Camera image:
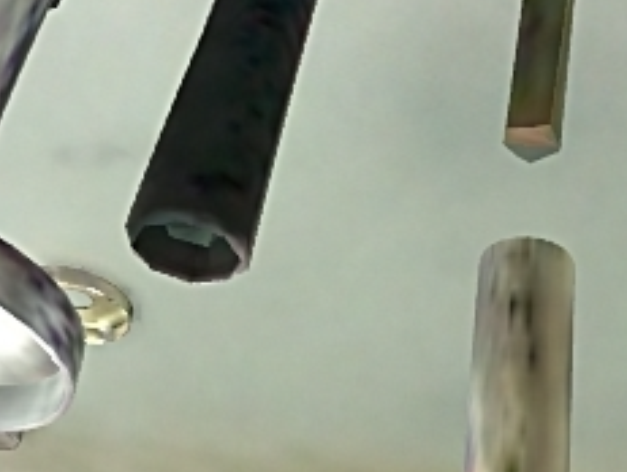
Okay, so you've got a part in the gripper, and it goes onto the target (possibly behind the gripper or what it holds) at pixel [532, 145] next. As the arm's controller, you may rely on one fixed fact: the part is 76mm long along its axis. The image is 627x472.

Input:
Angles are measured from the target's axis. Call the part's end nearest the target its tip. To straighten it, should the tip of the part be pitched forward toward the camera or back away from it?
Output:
The tip should be pitched forward toward the camera.
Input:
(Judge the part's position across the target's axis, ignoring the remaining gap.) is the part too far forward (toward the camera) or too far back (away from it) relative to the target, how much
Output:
too far forward, 1.8 mm
